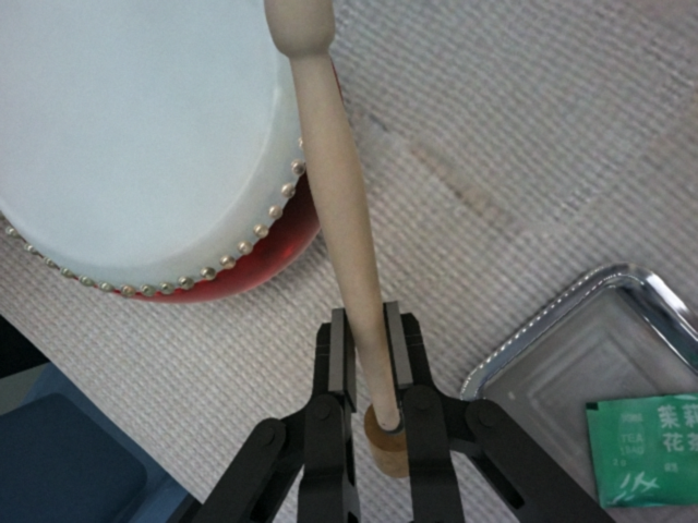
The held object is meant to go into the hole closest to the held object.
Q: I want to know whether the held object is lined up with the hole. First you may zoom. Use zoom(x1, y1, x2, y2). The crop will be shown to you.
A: zoom(330, 370, 440, 480)
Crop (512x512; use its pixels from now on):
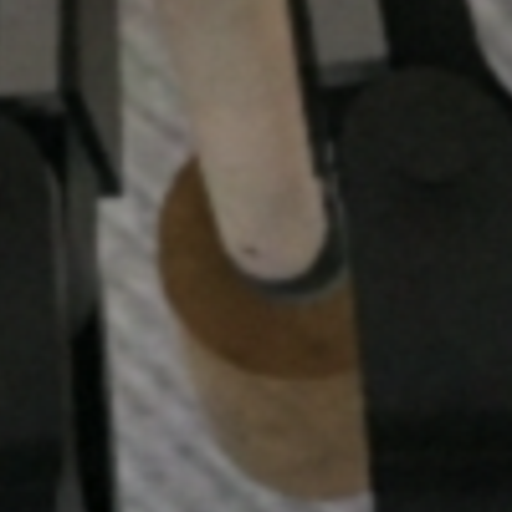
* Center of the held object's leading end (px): [273, 229]
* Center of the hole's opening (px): [292, 236]
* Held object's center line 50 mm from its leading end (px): [242, 87]
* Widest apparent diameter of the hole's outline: 116 px
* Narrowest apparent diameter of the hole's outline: 111 px
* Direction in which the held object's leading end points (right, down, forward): [0.17, 0.71, 0.68]
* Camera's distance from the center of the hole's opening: 24.8 cm
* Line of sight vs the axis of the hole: 27.3°
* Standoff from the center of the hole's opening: 3 mm
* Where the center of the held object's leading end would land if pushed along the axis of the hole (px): [275, 240]
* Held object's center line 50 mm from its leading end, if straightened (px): [237, 32]
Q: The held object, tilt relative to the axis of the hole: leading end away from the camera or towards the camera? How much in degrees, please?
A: Away, 8.6°
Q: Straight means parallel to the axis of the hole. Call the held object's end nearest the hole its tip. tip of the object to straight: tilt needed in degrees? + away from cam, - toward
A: -8.6°
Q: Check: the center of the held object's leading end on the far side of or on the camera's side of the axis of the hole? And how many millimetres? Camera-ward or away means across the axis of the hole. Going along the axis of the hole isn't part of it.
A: 0 mm
